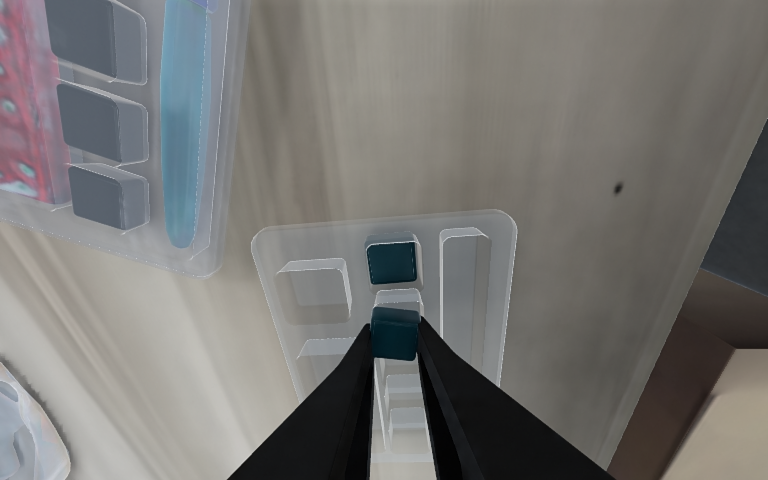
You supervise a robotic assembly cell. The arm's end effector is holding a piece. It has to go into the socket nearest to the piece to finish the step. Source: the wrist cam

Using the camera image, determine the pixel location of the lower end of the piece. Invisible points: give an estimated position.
(393, 325)
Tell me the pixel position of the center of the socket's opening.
(399, 324)
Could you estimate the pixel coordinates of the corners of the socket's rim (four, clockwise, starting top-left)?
(371, 304), (424, 301), (425, 343), (377, 345)
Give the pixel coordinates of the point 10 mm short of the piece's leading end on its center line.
(394, 342)
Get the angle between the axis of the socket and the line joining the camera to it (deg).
41°
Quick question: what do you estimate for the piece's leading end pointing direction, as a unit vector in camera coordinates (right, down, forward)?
[0.03, -0.34, 0.94]
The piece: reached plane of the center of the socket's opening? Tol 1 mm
yes
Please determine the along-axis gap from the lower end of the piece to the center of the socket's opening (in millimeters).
0.7 mm
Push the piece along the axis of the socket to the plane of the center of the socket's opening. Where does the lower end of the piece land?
(393, 324)
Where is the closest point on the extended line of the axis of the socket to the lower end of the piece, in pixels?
(399, 325)
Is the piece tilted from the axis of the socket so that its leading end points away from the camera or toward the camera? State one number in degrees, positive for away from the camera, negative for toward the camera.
2
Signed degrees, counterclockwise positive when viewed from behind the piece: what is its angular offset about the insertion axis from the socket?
-11
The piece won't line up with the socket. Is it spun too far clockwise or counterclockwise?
It's spun 11° too far clockwise.
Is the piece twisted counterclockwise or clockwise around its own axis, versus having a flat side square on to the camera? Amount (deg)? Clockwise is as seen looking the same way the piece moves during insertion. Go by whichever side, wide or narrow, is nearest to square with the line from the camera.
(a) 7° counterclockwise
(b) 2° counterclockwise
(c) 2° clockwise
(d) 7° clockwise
d
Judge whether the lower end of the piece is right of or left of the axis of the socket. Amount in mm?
left, 2.5 mm
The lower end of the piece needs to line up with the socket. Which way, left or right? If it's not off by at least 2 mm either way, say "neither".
right
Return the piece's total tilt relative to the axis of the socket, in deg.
2°
